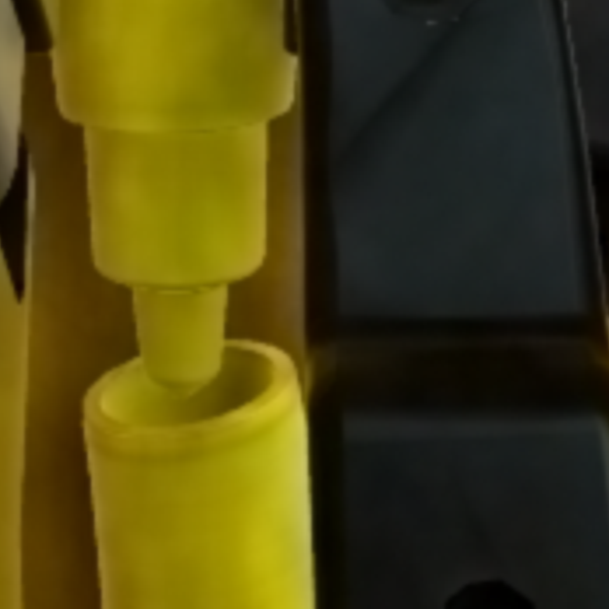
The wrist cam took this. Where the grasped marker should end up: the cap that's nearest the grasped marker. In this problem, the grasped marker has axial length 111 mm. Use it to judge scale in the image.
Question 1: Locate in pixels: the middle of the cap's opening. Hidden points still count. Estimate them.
[188, 385]
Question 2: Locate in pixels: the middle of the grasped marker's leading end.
[182, 401]
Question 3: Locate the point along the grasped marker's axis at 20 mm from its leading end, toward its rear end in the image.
[175, 92]
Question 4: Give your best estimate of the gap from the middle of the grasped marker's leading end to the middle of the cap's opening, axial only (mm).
2.5 mm
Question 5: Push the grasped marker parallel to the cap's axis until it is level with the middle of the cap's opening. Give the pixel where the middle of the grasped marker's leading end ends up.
[188, 439]
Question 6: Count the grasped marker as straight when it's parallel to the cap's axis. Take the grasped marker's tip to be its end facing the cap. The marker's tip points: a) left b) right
a
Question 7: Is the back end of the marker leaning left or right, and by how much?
Right, 8.2°
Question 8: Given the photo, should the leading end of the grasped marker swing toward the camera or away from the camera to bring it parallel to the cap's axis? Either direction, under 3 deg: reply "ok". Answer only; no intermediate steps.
ok
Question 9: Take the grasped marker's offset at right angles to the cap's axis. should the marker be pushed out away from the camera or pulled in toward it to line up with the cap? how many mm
pushed out away from the camera, 8.5 mm
